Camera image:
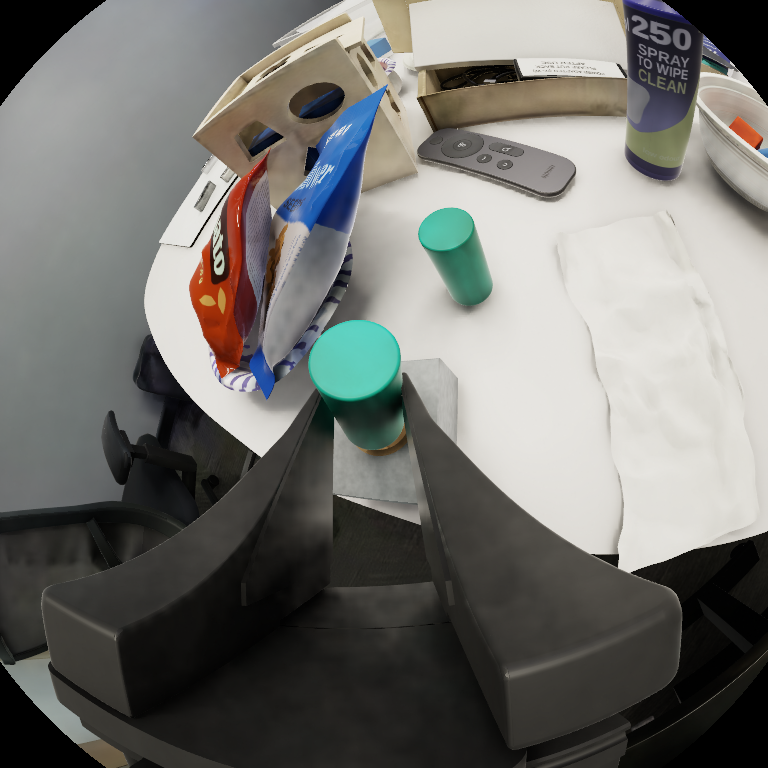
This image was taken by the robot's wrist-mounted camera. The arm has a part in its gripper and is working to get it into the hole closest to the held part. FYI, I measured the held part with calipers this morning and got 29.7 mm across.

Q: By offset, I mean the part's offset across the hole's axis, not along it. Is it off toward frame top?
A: No
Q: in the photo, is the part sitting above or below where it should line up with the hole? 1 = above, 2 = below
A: 2
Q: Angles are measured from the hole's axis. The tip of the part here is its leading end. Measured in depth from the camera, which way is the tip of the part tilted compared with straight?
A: Away from the camera
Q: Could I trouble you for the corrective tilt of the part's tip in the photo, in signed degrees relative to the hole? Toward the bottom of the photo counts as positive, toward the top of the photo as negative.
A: -17°
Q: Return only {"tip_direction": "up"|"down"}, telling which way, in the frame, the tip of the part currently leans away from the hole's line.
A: {"tip_direction": "down"}
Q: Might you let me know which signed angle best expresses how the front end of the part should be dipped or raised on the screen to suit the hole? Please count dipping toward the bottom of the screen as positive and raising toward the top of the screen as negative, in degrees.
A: -17°
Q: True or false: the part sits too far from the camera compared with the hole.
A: False
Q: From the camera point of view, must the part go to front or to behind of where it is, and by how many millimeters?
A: To behind, 1 mm
